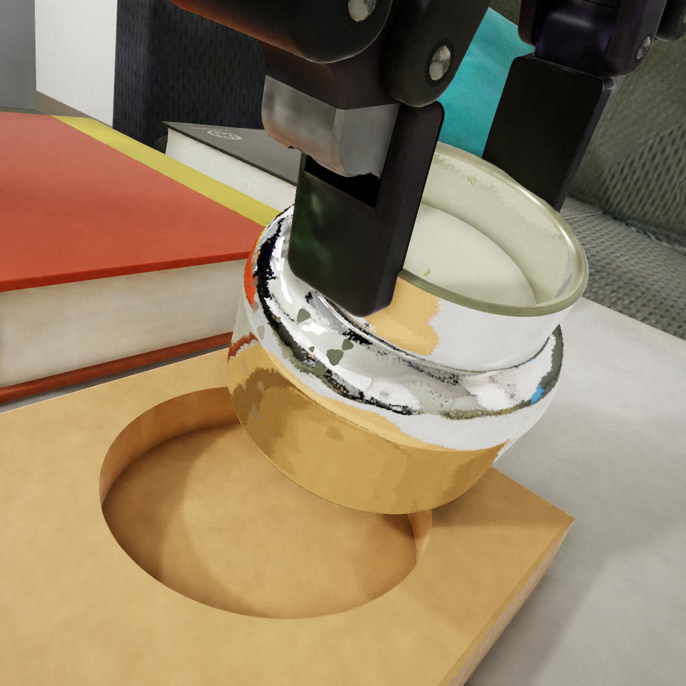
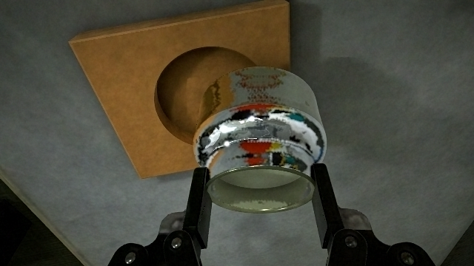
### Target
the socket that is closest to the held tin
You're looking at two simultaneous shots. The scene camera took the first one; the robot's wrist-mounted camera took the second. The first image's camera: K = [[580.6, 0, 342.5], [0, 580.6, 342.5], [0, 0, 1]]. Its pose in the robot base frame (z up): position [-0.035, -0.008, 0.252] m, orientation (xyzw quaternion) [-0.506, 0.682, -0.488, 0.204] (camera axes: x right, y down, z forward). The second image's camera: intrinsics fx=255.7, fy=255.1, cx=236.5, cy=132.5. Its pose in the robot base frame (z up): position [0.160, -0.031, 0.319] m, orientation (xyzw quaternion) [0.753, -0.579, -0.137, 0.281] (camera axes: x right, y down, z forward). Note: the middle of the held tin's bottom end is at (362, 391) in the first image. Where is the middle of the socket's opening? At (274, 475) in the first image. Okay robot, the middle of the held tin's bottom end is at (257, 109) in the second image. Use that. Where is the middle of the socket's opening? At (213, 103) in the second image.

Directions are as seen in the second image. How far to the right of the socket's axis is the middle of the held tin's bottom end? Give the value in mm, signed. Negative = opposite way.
30
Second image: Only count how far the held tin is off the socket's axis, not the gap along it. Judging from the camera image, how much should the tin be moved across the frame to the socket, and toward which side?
30 mm toward the left
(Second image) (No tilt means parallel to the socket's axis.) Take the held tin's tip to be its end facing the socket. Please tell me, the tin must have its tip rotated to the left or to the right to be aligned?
To the left.
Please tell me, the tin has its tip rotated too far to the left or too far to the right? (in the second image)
Too far to the right.
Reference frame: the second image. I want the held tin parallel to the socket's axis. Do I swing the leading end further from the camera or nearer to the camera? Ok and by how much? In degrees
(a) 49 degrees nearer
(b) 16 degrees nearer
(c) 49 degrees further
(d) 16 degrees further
d
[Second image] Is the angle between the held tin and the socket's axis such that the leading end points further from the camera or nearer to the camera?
nearer
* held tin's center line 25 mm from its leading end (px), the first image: (394, 331)
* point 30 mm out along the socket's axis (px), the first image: (295, 377)
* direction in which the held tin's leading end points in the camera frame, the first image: [-0.30, 0.66, 0.69]
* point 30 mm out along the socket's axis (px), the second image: (215, 126)
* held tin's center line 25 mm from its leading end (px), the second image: (258, 138)
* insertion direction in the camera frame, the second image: [-0.12, -0.58, 0.80]
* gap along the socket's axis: 17 mm
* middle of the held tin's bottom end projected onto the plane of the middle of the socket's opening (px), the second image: (253, 97)
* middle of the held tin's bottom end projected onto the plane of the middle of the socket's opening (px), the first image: (349, 438)
